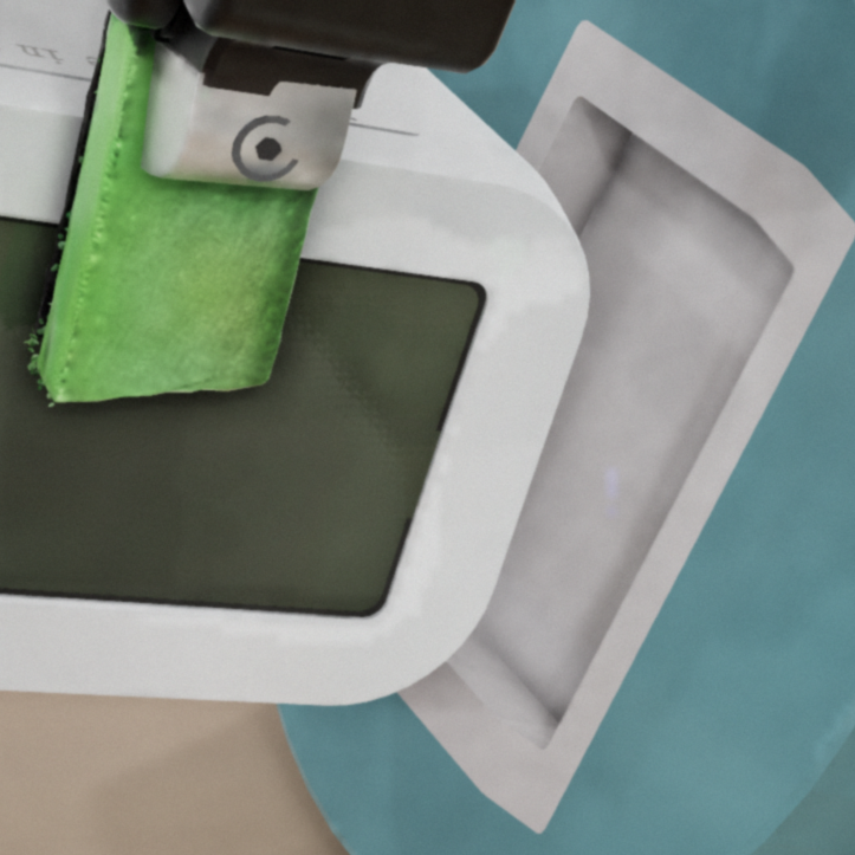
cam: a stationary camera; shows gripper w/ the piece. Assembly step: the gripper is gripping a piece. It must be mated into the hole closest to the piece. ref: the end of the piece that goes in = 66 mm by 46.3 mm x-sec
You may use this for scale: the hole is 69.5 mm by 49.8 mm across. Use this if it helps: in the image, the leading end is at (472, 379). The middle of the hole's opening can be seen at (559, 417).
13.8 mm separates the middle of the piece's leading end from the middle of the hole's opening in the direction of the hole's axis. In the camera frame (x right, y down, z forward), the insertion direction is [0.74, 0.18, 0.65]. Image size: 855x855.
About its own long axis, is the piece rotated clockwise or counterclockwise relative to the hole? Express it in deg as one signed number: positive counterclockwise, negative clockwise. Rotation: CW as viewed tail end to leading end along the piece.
-1
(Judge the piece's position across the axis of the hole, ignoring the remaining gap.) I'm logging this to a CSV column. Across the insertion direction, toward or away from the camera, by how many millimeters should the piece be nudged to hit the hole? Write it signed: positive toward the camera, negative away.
1.0
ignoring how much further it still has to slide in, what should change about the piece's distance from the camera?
make it closer
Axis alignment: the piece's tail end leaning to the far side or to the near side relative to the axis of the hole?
Far side
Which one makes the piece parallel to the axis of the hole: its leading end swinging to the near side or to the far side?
Far side
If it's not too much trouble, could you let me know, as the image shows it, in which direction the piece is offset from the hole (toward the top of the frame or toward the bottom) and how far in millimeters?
Toward the top of the frame, 1.9 mm
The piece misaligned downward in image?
No
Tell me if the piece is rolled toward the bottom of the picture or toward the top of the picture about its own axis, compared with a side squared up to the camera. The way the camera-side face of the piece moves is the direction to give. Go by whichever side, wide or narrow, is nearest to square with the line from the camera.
Down
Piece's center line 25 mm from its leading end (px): (282, 356)
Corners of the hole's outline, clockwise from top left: (578, 88), (802, 254), (539, 764), (351, 557)
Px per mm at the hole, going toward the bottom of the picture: 8.1
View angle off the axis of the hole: 50 degrees
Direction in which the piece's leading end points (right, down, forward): [0.85, 0.09, 0.51]
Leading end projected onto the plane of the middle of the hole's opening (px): (557, 401)
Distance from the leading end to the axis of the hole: 2.1 mm
